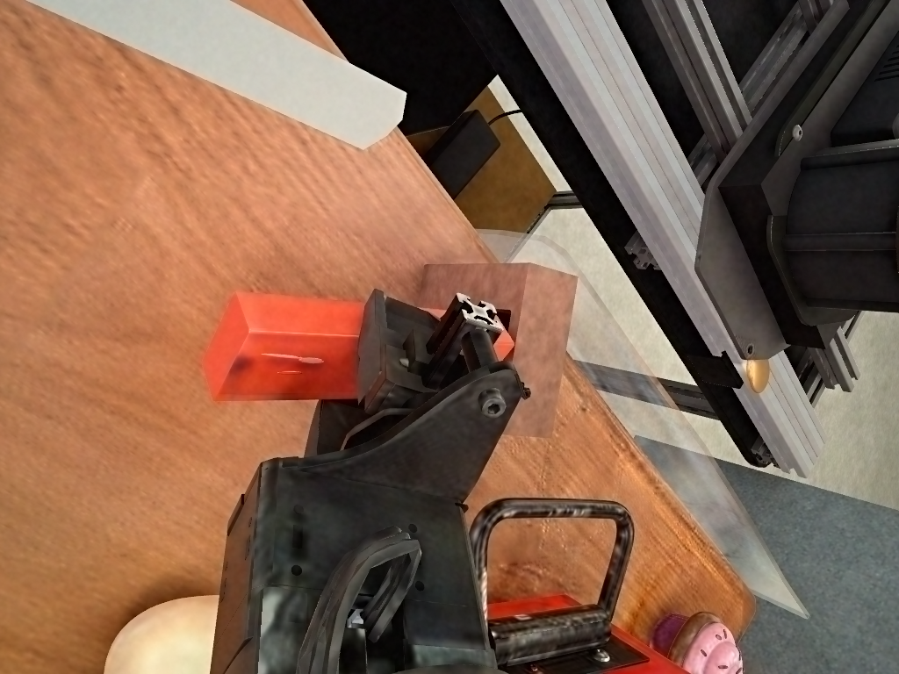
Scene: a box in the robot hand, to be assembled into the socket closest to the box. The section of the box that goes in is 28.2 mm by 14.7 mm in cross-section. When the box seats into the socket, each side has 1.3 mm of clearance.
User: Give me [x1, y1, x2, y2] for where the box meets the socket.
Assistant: [170, 40, 660, 530]
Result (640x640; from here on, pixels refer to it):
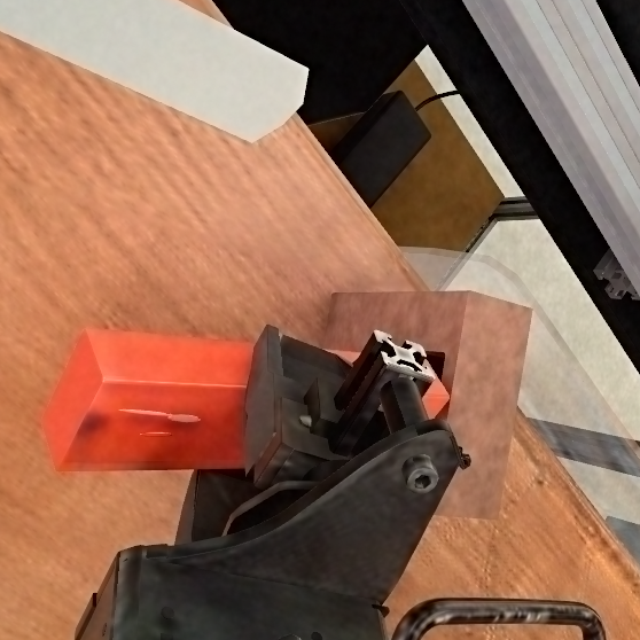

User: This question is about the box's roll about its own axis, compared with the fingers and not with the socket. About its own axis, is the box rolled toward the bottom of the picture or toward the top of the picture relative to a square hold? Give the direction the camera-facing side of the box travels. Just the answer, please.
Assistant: down

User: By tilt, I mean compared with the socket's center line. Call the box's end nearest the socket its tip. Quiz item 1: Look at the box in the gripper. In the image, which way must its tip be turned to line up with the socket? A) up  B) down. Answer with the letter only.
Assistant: B

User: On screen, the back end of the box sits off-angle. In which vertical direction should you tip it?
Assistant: Up

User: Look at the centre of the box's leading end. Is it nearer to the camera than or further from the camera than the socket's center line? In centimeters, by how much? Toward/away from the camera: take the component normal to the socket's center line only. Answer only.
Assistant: 0.21 cm nearer

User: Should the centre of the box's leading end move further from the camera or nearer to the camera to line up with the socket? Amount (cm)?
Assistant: 0.21 cm further

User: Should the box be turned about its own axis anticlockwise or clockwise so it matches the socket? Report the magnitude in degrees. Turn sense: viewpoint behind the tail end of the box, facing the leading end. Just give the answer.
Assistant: 42 degrees anticlockwise

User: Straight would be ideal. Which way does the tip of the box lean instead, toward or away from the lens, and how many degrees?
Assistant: Away from the lens, 6°

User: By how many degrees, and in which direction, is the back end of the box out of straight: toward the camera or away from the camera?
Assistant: 6°, toward the camera

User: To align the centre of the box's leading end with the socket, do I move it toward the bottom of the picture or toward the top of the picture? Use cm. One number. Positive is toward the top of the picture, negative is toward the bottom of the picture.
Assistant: 0.17

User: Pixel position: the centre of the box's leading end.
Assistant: (411, 412)

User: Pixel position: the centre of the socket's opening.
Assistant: (415, 407)

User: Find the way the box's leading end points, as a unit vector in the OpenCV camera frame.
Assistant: [0.75, 0.05, 0.66]

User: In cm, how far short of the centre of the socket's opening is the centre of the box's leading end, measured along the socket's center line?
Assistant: 0.26 cm

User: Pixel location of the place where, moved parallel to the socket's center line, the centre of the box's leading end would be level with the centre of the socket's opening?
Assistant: (419, 414)
